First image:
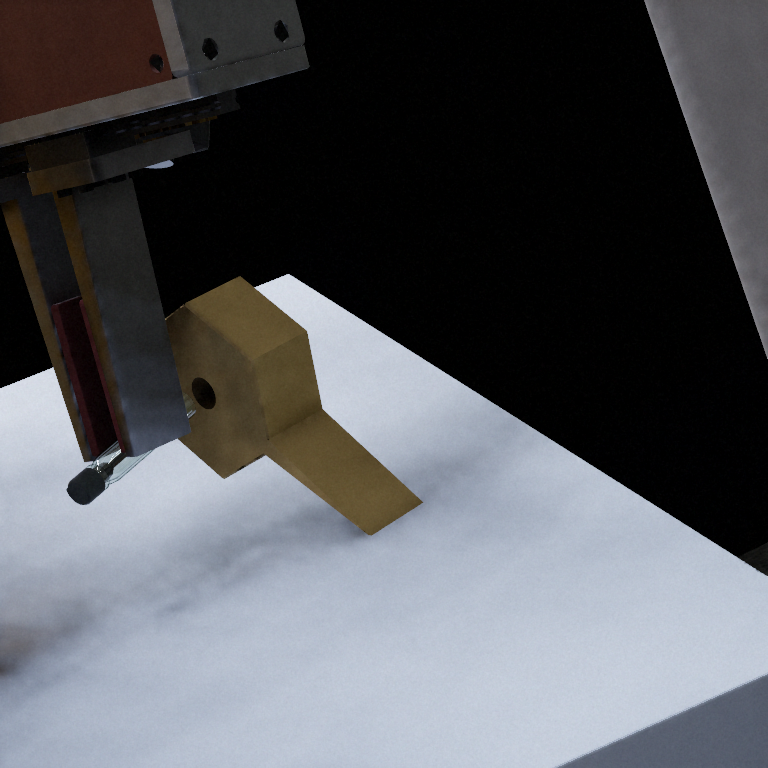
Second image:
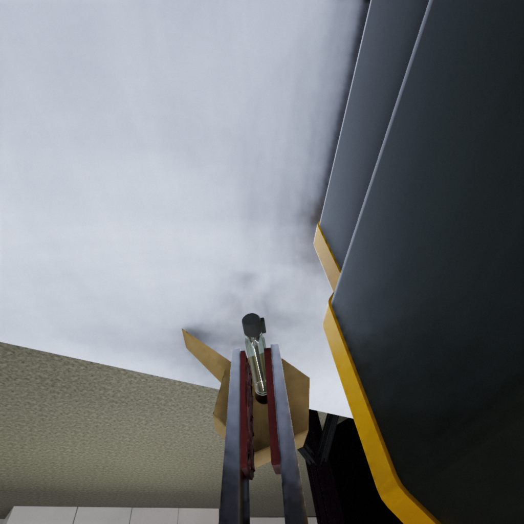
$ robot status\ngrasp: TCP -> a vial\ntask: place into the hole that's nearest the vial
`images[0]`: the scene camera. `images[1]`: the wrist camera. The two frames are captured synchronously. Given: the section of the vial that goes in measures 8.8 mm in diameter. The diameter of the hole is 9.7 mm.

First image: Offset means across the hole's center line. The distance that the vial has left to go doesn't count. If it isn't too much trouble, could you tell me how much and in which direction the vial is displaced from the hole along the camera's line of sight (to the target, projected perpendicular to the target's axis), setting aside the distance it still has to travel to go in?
0.8 mm toward the camera

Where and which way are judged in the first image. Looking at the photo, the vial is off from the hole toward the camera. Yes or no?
Yes

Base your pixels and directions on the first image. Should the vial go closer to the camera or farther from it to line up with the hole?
Farther

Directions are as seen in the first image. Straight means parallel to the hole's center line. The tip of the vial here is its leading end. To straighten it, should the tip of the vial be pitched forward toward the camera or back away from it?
The tip should be pitched forward toward the camera.

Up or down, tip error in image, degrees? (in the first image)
Up 10°

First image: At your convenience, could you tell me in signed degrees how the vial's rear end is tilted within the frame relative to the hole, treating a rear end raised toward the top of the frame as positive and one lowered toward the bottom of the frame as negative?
-10°

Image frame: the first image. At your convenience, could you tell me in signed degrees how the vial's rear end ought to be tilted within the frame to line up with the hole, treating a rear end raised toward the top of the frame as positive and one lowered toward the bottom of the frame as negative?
+10°
